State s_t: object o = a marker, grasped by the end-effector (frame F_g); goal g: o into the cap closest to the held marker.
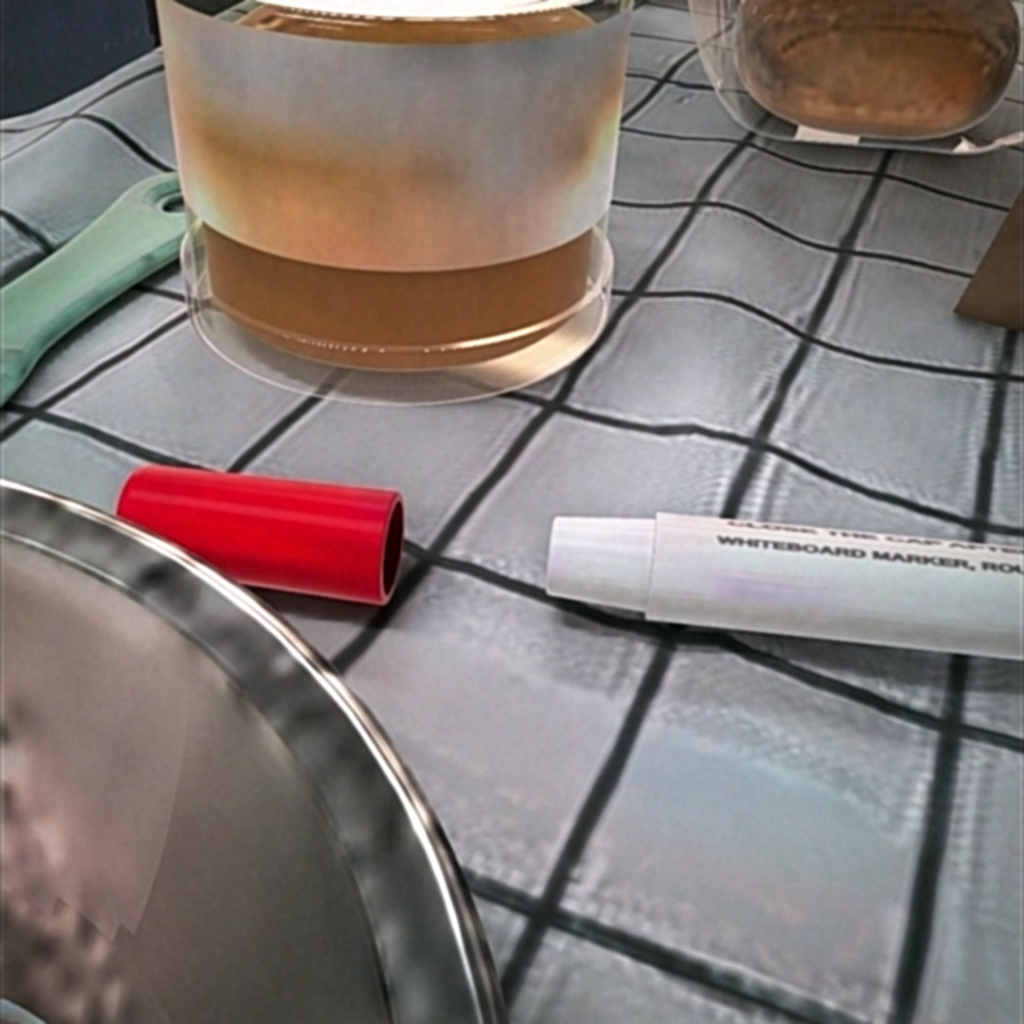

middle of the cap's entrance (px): (393,548)
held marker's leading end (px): (550,555)
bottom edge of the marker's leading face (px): (546,595)
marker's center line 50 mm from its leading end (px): (917,592)
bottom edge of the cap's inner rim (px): (386,595)
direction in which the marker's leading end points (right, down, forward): [-0.99, -0.10, 0.11]
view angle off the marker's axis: 86°
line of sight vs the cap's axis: 80°
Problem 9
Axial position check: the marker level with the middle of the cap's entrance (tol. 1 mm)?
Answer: no
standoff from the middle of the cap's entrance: 21.9 mm
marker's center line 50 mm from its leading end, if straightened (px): (912,601)
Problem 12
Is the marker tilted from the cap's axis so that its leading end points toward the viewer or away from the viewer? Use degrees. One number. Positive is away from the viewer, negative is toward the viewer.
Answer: 2
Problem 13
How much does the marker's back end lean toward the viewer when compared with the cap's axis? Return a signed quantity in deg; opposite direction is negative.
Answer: 2
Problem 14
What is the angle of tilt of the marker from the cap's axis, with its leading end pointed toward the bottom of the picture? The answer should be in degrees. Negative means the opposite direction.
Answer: 1
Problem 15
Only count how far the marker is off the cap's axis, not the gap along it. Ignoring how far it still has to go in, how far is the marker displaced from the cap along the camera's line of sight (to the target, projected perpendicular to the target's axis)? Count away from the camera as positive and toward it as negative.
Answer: +2.1 mm
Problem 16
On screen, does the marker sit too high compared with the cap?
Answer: Yes
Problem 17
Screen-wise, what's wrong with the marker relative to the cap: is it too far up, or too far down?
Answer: It's too far up on the screen.
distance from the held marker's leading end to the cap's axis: 2.7 mm
